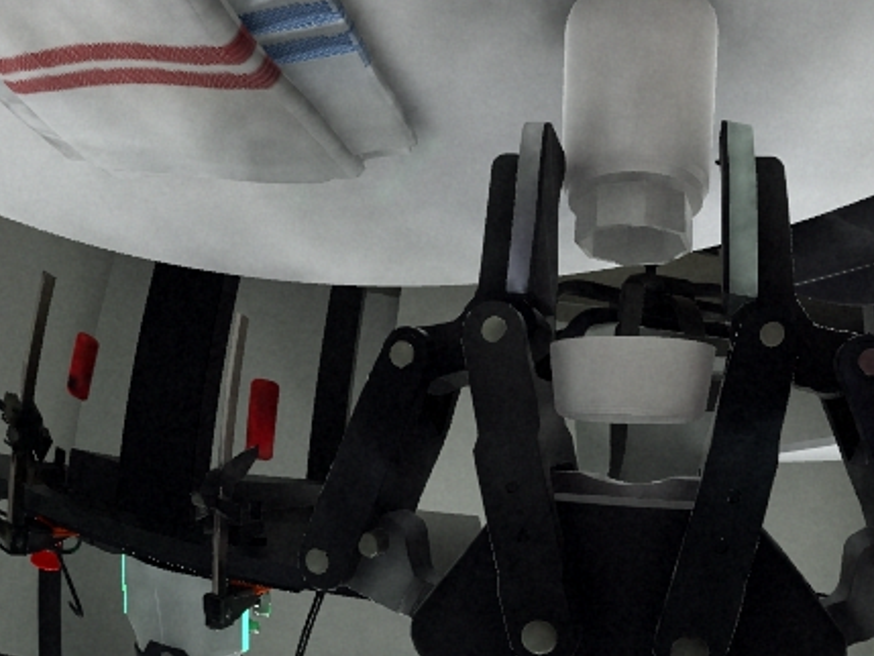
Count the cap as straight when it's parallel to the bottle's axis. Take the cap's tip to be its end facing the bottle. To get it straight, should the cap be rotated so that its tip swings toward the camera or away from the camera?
Away from the camera
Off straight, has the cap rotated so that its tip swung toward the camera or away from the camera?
Toward the camera
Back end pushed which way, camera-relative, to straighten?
Toward the camera.
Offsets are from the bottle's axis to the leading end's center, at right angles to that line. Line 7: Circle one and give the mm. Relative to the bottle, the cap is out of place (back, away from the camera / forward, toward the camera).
Forward, toward the camera, 15.8 mm
